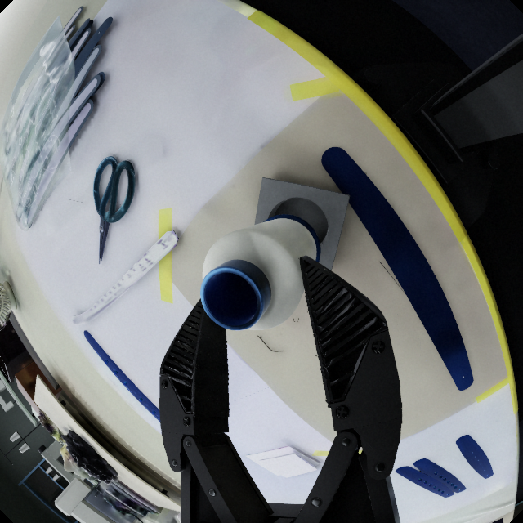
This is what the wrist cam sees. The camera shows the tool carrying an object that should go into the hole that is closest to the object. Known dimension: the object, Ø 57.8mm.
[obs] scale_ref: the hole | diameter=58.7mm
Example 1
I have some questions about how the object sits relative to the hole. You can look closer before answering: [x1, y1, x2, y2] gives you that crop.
[170, 180, 380, 390]
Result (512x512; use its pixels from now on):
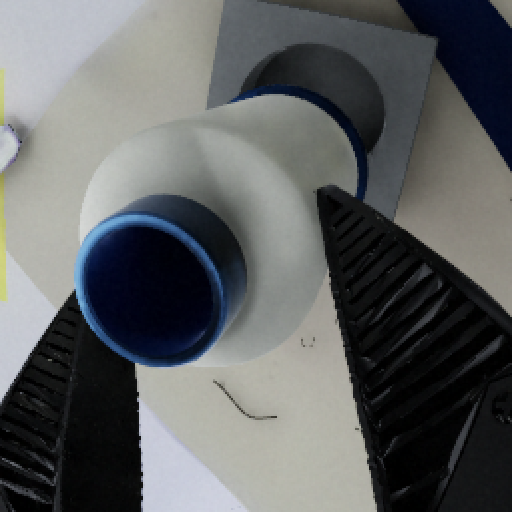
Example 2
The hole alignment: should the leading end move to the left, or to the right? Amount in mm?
right, 5 mm
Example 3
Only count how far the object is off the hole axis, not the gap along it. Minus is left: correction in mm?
5 mm
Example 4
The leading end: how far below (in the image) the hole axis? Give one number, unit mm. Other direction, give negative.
12
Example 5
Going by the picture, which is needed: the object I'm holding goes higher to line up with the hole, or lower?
higher
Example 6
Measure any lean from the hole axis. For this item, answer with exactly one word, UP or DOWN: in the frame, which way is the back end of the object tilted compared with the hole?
UP
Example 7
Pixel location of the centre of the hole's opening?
(309, 119)
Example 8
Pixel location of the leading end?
(282, 169)
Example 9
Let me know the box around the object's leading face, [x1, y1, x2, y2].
[201, 84, 367, 251]
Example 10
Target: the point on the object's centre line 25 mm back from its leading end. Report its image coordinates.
(264, 185)
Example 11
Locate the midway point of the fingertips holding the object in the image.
(209, 223)
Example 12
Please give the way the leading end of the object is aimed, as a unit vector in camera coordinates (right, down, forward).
[0.30, -0.23, 0.93]
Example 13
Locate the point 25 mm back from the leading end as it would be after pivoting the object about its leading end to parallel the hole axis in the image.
(268, 189)
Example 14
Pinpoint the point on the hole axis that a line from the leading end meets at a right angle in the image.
(296, 135)
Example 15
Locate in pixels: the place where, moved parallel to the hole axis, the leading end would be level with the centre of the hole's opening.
(296, 149)
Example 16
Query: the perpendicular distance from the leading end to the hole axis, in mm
13 mm
